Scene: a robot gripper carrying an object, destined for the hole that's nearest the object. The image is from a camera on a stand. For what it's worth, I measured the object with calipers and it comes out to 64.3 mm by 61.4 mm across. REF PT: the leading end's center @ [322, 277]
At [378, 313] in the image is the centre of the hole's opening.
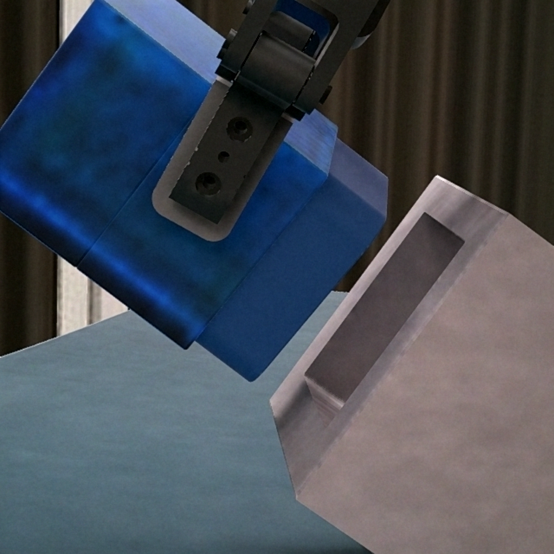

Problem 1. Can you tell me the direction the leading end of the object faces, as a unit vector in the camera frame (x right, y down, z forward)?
[0.79, 0.60, 0.13]

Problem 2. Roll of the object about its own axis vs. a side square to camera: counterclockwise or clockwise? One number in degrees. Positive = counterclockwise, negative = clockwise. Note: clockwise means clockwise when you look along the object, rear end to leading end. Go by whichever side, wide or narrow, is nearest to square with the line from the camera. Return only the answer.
-15

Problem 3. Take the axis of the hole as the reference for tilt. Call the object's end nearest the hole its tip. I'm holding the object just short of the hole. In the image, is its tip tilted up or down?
Down

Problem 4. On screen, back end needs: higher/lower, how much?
Lower, 2°

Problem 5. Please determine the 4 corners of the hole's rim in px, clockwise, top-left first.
[424, 211], [466, 240], [325, 429], [303, 374]

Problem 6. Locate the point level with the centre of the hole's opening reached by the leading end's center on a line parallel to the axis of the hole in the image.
[375, 315]

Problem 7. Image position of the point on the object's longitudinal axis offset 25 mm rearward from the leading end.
[252, 223]

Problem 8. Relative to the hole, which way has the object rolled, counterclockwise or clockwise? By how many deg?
11° clockwise

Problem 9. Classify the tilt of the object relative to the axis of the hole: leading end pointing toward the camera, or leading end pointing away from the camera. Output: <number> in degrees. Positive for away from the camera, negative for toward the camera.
-1

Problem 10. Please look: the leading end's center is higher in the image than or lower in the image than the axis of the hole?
lower

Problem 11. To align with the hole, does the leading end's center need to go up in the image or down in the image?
up
